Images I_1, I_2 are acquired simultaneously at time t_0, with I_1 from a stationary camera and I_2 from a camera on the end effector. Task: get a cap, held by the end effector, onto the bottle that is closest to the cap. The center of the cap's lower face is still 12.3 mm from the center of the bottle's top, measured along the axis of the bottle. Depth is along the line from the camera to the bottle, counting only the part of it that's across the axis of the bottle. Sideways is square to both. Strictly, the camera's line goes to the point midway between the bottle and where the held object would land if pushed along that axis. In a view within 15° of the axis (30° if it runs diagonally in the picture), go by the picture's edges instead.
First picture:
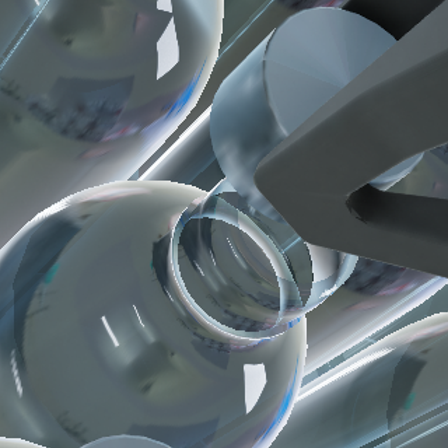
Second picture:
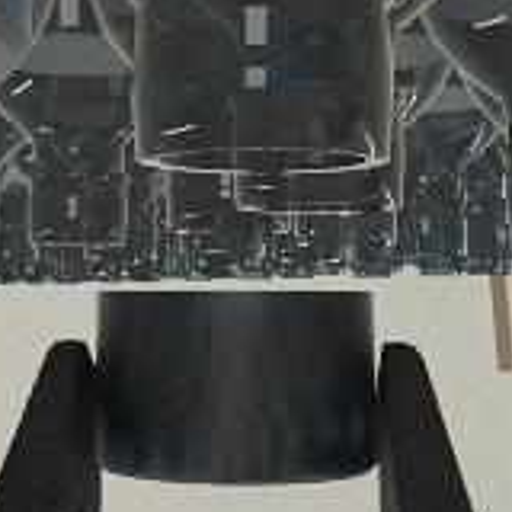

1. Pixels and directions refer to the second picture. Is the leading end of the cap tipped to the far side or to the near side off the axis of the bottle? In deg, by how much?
0°
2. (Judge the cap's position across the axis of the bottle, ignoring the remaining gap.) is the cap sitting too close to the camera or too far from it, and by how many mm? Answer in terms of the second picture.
too far from the camera, 9.2 mm
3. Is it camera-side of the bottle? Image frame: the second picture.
No.
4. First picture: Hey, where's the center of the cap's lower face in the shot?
(292, 143)
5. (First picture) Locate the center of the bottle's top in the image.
(293, 224)
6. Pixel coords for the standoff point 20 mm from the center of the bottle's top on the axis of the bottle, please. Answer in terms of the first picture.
(361, 170)
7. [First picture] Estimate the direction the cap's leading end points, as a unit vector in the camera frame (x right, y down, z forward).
[-0.42, 0.35, 0.84]
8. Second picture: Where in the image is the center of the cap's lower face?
(234, 291)
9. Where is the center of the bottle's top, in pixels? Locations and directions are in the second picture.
(262, 161)
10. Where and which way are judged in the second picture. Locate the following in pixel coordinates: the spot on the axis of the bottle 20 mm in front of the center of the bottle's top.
(264, 375)
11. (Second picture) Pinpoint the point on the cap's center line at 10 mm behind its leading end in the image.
(235, 393)
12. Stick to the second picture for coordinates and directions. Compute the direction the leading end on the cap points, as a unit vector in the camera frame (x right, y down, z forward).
[0.00, -0.98, 0.21]
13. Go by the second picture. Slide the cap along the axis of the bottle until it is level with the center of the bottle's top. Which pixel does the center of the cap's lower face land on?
(233, 170)
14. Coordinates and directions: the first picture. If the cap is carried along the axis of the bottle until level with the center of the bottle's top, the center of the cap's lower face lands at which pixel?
(254, 177)
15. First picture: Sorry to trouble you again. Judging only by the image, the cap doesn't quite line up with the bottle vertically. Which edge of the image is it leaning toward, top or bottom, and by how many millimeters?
Top, 9.6 mm
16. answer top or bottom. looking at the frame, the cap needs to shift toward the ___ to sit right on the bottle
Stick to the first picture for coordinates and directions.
bottom
